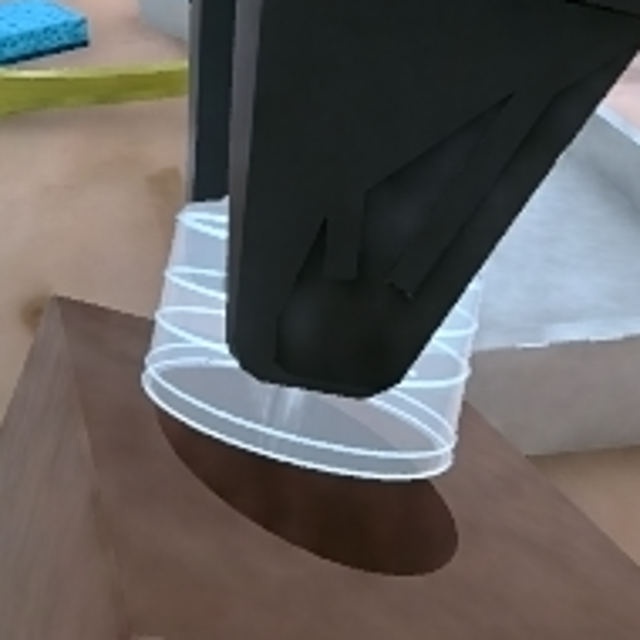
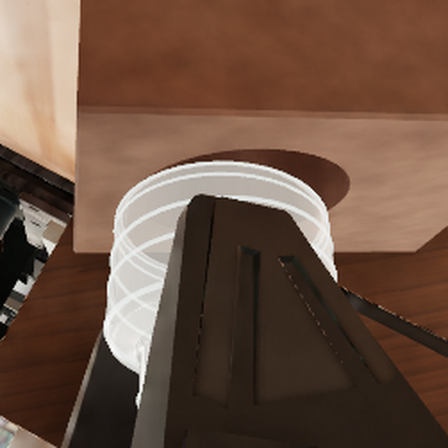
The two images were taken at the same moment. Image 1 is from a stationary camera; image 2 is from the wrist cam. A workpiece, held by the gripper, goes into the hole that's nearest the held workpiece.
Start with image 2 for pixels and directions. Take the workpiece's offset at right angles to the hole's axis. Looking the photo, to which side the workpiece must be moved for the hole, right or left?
Right

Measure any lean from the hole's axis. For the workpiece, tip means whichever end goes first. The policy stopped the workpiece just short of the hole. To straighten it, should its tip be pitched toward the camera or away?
Its tip should be pitched toward the camera.

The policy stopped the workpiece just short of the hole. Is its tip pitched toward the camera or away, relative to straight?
Its tip is pitched away from the camera.

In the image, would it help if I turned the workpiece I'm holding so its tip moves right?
No

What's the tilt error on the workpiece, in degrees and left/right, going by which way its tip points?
3.1° right

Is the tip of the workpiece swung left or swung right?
It's swung right.
